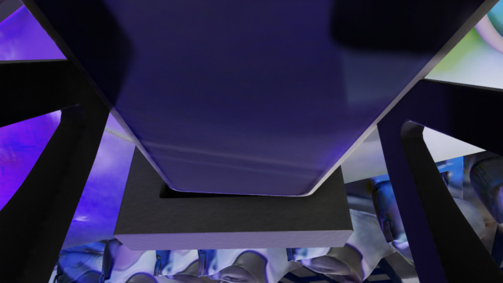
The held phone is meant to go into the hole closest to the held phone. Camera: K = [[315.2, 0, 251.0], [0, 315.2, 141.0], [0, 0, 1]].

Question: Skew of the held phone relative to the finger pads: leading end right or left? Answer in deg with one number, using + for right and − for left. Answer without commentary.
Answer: 1
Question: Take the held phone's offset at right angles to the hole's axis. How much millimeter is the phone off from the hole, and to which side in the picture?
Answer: 8 mm to the right
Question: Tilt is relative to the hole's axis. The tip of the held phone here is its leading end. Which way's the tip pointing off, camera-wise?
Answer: Away from the camera.
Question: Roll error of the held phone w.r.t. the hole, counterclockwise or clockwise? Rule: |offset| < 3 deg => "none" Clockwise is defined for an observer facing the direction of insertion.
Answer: none
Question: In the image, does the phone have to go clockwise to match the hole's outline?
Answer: No.
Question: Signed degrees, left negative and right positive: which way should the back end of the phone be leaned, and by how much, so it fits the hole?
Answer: -2°
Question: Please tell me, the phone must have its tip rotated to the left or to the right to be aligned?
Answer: To the right.
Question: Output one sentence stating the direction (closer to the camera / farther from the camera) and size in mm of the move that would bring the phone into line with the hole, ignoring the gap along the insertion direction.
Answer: Move it 2 mm farther from the camera.
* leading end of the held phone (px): [241, 186]
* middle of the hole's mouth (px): [227, 188]
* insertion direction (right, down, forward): [0.04, 0.57, 0.82]
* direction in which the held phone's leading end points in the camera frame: [-0.05, 0.38, 0.92]
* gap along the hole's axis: 0.004 m
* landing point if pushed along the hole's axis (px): [241, 189]
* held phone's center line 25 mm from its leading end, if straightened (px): [238, 164]
